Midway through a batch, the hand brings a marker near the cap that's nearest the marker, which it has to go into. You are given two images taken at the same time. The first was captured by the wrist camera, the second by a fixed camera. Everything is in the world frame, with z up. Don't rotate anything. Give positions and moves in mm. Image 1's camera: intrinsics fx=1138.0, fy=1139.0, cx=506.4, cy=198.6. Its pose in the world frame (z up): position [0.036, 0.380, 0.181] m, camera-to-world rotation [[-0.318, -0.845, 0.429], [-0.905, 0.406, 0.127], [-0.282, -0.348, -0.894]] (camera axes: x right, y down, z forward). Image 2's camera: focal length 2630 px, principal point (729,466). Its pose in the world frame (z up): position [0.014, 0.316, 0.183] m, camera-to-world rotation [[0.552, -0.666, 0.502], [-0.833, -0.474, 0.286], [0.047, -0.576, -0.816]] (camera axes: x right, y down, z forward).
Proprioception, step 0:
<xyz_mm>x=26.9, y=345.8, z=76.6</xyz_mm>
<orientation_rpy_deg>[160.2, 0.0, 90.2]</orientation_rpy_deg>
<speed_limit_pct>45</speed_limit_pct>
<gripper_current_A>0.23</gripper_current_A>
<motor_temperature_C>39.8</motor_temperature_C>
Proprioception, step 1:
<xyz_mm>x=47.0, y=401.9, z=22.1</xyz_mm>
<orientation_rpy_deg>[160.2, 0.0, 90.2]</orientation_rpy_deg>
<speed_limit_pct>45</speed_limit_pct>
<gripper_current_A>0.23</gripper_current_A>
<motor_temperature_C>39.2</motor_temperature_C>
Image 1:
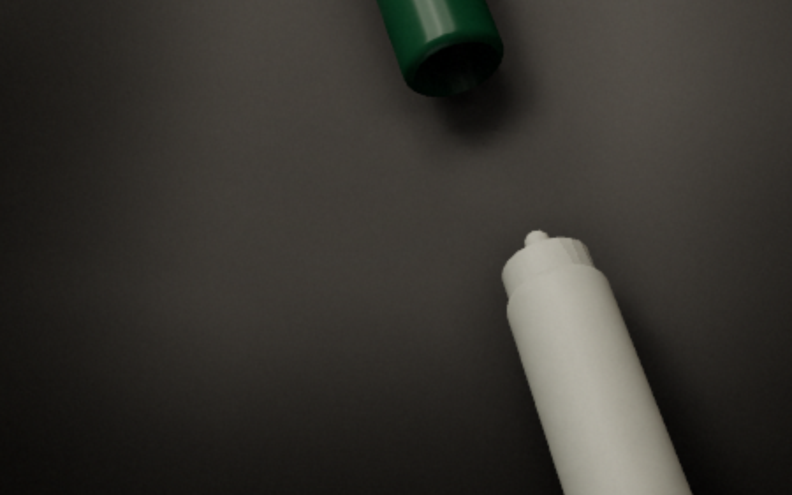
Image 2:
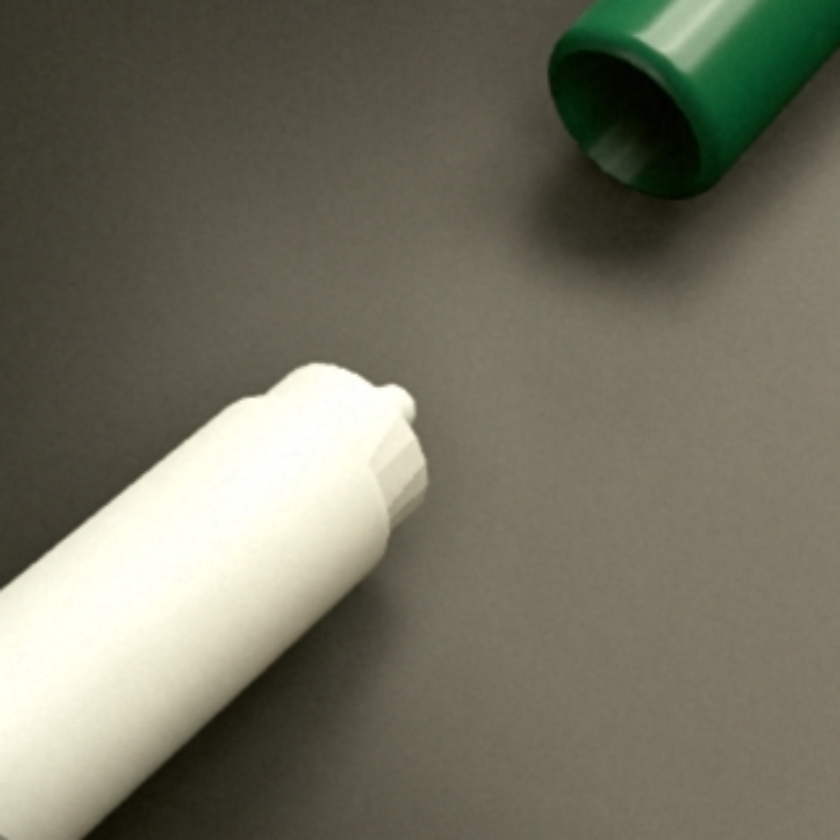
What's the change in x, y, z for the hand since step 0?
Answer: x=20.1, y=56.1, z=-54.5

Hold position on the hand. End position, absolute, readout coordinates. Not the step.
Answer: x=47.0, y=401.9, z=22.1

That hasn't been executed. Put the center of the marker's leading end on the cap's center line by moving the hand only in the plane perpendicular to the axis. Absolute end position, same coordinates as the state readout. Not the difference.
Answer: x=47.0, y=404.3, z=22.2
